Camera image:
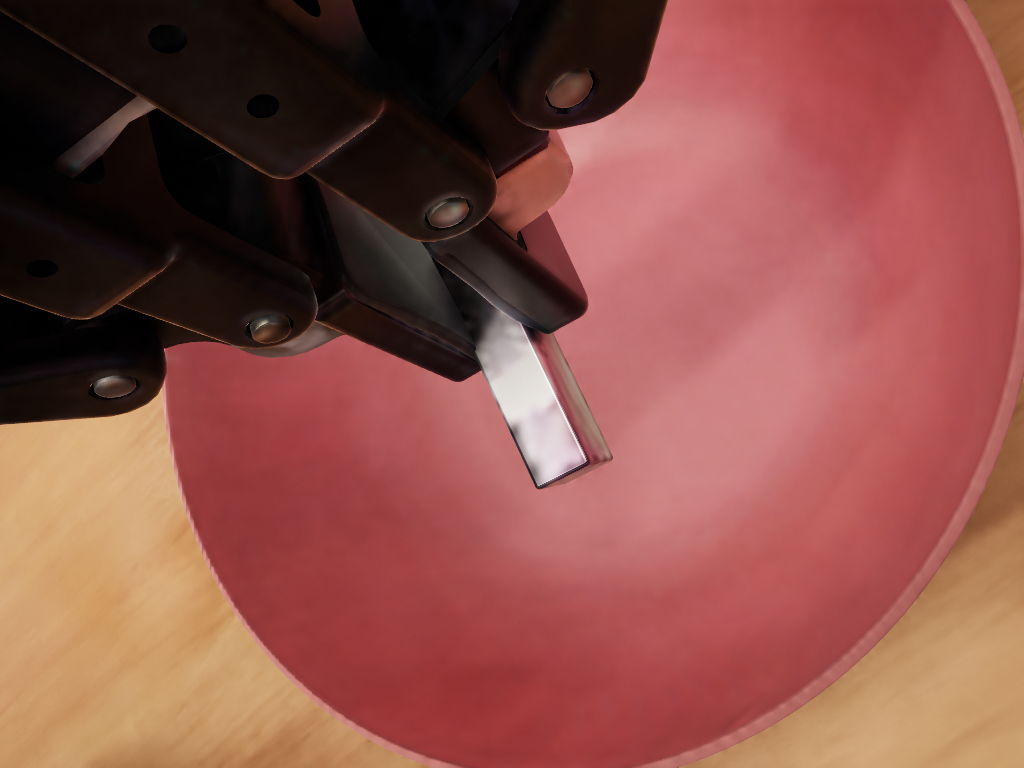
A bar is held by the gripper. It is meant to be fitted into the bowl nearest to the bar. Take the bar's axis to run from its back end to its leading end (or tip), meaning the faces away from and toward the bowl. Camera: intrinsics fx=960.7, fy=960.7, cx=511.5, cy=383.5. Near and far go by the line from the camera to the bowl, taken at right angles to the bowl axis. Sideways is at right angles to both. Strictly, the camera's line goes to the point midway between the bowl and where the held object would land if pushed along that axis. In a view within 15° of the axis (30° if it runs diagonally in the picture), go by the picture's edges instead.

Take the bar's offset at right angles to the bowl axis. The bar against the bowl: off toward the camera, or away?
toward the camera

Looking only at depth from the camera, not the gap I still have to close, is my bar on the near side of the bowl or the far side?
It's on the near side.

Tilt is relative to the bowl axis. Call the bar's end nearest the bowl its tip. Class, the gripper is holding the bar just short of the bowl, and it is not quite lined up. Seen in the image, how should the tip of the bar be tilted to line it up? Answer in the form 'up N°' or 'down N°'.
down 5°

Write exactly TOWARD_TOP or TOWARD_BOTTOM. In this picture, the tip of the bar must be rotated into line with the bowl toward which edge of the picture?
TOWARD_BOTTOM

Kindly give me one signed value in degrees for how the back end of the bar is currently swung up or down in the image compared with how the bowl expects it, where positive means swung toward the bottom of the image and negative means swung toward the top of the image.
+5°

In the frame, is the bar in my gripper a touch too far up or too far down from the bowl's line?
down

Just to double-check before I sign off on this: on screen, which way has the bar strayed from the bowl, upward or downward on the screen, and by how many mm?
Downward, 3 mm

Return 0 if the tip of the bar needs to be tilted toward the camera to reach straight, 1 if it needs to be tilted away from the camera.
0
